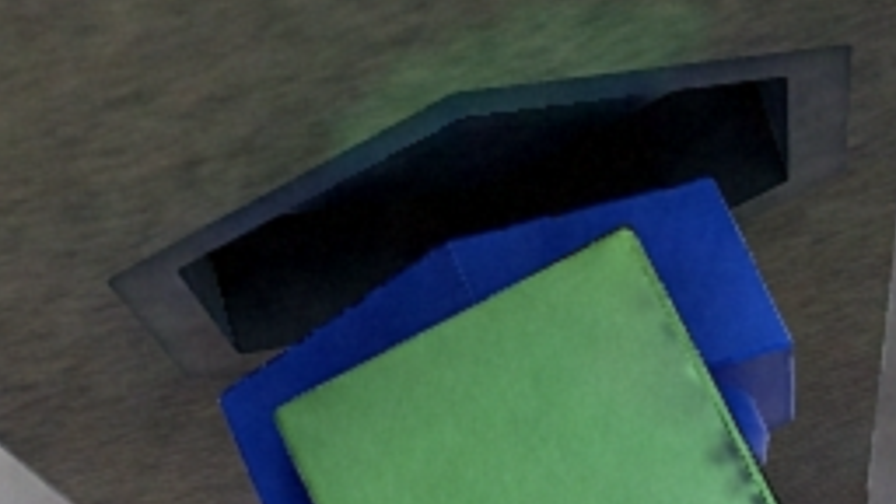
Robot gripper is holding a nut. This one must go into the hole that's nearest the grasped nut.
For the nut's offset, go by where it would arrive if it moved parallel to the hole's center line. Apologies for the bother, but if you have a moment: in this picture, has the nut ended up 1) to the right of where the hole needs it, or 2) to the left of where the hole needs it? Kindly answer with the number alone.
2

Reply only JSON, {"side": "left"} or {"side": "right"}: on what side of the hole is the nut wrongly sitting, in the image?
{"side": "left"}

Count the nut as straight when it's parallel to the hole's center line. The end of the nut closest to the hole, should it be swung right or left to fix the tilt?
It should be swung right.

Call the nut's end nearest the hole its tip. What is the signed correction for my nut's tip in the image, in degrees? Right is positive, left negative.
7°

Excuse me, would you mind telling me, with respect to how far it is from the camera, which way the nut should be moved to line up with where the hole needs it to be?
Nearer the camera

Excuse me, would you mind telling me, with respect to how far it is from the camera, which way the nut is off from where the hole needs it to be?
Too far from the camera
